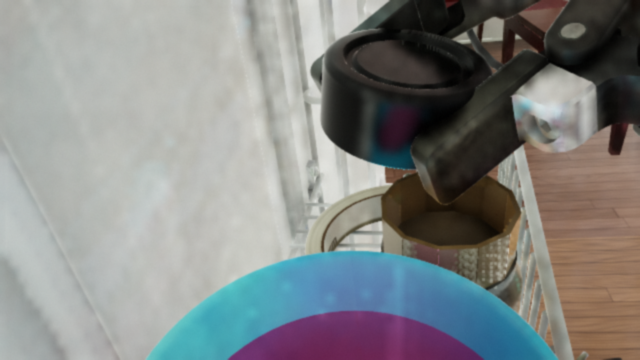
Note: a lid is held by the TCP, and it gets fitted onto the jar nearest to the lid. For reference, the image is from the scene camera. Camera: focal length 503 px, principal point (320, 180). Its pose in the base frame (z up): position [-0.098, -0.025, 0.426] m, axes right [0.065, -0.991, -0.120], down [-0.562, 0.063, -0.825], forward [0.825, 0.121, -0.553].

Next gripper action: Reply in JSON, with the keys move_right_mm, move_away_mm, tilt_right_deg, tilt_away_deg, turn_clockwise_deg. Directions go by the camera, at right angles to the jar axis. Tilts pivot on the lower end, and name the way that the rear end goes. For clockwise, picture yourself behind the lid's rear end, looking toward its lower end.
{"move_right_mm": 13.8, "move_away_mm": -11.5, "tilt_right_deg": -11, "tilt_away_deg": 2, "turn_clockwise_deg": 0}
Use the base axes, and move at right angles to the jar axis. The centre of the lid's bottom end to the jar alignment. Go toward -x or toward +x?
-x
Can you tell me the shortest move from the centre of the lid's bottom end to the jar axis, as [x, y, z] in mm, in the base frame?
[-12.8, -12.6, 0.0]
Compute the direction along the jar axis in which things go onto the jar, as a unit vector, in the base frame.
[0.00, 0.00, -1.00]
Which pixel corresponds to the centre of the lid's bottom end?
(397, 123)
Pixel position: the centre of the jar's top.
(448, 204)
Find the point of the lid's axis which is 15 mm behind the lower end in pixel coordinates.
(406, 74)
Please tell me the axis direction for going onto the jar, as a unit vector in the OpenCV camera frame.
[0.12, 0.82, 0.55]
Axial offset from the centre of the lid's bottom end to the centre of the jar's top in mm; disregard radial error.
19.5 mm
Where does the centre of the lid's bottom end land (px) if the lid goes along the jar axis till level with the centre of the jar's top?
(399, 181)
